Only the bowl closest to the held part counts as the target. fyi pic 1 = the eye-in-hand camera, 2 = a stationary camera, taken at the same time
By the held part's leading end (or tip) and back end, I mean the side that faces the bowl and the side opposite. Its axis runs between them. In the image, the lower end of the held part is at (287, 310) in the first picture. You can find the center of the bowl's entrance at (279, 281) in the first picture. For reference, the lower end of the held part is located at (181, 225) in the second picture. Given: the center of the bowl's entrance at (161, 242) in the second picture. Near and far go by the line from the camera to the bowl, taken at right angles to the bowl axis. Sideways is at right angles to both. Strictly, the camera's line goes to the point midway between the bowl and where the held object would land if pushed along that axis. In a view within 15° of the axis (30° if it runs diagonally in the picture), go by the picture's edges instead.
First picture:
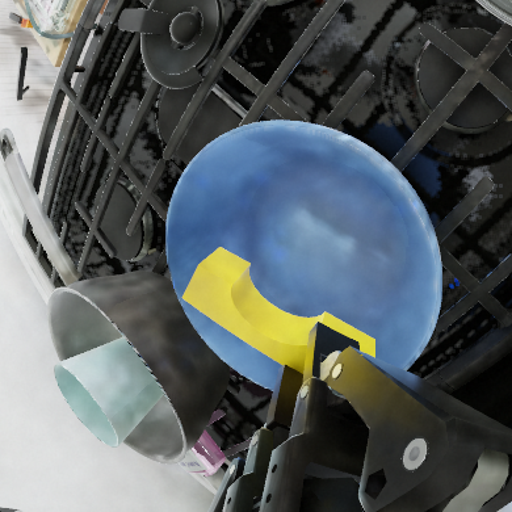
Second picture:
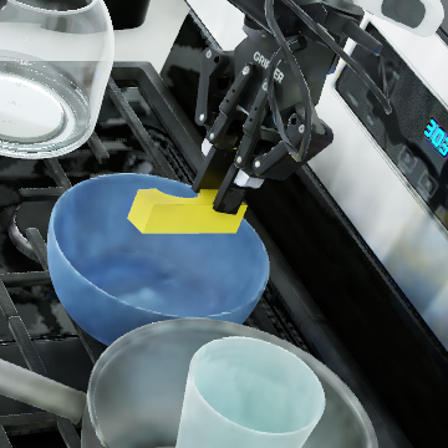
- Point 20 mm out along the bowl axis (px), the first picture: (261, 297)
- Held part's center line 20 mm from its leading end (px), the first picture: (277, 331)
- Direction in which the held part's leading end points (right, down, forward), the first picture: [0.20, -0.19, 0.96]
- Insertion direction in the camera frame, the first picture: [0.39, -0.19, 0.90]
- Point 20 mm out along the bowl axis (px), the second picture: (168, 221)
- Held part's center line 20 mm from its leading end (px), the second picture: (190, 202)
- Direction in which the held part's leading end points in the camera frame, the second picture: [-0.33, 0.85, 0.41]
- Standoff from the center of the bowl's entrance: 14.5 mm
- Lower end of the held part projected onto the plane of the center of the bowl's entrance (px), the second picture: (176, 240)
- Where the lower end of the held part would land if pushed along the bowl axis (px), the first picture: (299, 297)

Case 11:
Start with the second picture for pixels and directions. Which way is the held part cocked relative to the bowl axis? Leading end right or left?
Left

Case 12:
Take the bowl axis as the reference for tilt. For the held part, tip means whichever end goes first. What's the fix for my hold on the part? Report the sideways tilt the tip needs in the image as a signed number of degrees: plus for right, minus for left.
3°

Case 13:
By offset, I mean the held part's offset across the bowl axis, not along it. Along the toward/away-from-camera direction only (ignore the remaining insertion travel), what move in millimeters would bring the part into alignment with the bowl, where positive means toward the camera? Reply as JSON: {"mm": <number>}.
{"mm": 8.7}

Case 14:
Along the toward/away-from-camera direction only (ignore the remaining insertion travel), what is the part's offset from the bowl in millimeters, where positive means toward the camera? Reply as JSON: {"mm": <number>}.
{"mm": -8.7}

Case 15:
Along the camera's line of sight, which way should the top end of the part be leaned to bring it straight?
Toward the camera

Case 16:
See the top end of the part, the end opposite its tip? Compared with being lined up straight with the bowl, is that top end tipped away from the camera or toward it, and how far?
Away from the camera, 11 degrees.
